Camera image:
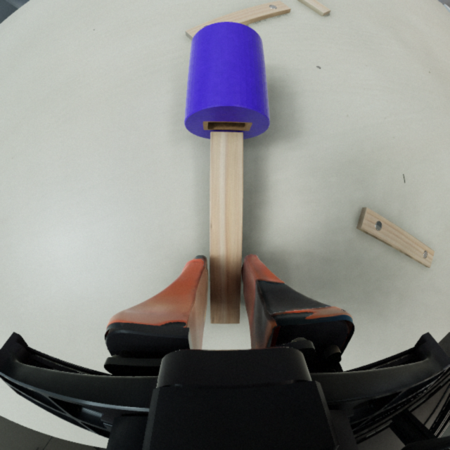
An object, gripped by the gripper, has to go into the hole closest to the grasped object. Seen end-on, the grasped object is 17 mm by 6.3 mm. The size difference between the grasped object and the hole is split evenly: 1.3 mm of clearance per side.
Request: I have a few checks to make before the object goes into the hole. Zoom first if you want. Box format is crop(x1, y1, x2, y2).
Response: crop(120, 90, 300, 270)
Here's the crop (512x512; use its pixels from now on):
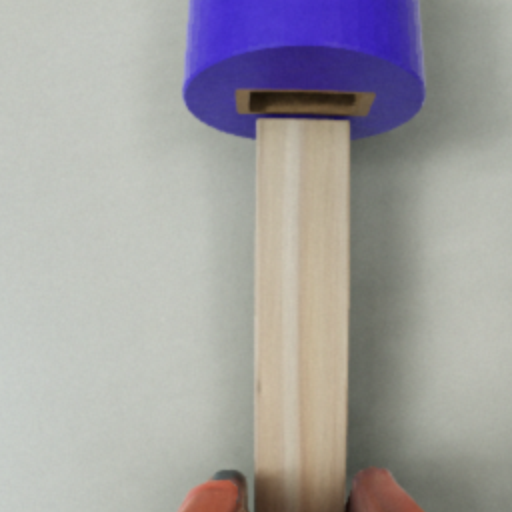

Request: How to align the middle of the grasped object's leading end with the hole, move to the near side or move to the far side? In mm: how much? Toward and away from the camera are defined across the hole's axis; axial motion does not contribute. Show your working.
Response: Leading end at (303, 122), hole at (304, 102)
Gap along the axis ≈ 0.5 mm
Pushed straight in, it lands at (303, 119)
Its miss has a component of 17.2 px to the far side
Scale that way ≈ 2.15 px/mm
Offset = 17.2 / 2.15 = 8.0 mm
Answer: near side, 8.0 mm

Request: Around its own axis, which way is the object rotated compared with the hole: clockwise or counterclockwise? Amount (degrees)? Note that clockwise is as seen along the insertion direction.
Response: counterclockwise, 3 degrees

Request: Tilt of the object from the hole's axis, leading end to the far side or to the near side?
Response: near side

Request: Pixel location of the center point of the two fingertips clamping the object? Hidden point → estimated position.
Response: (299, 508)

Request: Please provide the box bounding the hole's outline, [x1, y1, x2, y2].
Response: [247, 91, 363, 114]

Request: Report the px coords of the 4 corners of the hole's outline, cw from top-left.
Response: (247, 91), (363, 94), (356, 114), (248, 111)

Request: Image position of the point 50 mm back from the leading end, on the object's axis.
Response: (300, 388)

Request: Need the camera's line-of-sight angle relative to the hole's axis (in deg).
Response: 66 degrees

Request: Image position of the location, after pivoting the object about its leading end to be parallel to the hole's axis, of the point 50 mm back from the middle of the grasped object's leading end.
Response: (303, 390)
